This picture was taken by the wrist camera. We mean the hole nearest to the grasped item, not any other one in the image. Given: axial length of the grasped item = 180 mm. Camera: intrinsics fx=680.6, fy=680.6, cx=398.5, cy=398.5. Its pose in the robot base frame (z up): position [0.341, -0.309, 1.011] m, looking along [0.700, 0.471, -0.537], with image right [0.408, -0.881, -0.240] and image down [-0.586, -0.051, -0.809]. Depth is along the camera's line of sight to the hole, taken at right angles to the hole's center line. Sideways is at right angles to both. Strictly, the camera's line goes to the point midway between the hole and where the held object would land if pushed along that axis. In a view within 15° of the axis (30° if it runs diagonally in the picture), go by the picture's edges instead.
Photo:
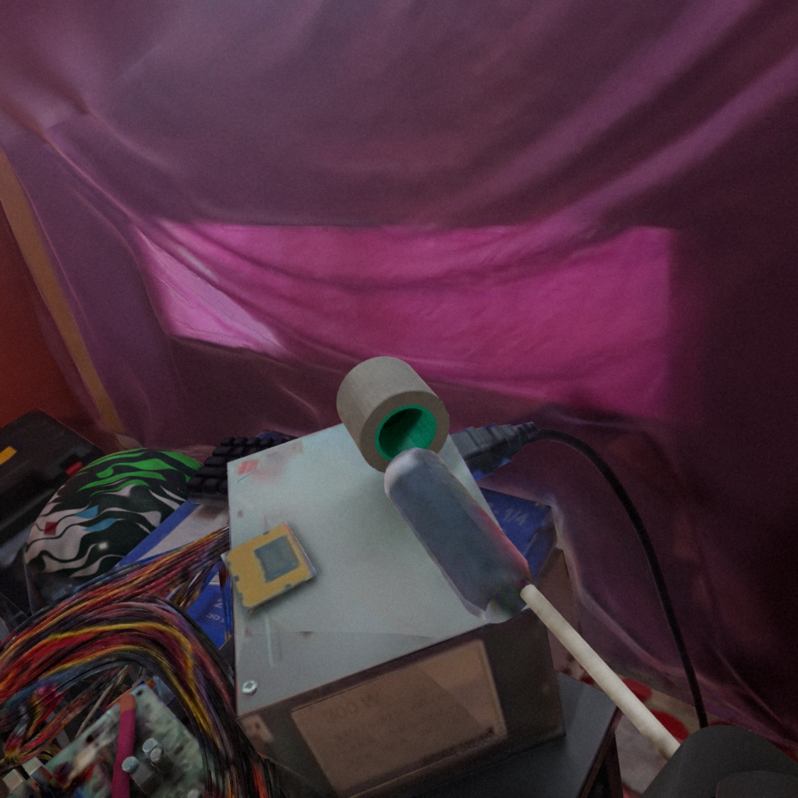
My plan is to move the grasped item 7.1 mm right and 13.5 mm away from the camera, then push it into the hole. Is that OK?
Not yet. Tilt the grasped item's tail end 3.6 degrees left and 7.7 degrees towards the camera, pivoting on its leading end. Then make that move, and guide it straight in.

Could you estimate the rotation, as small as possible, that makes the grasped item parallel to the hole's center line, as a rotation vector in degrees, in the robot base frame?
[-5, 5, -5]

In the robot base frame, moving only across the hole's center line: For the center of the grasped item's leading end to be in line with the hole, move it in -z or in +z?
-z

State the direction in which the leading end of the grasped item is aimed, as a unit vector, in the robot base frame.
[0.62, 0.78, 0.11]

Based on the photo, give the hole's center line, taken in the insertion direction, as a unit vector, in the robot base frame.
[0.70, 0.72, 0.00]

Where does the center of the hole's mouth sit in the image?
(406, 433)

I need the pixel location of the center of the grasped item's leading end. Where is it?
(406, 467)

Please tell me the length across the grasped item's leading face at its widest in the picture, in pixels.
54 px

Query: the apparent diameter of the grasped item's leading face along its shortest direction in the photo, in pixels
36 px

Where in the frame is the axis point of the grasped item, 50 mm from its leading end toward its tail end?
(486, 565)

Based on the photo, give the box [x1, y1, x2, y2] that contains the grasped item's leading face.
[382, 445, 430, 489]

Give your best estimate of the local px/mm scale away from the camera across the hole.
2.0

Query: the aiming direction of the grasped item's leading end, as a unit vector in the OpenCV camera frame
[-0.46, -0.50, 0.74]

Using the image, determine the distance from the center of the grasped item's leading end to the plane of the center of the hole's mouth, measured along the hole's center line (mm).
34.0 mm

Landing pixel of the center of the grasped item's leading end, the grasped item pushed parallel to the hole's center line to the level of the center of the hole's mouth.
(375, 421)
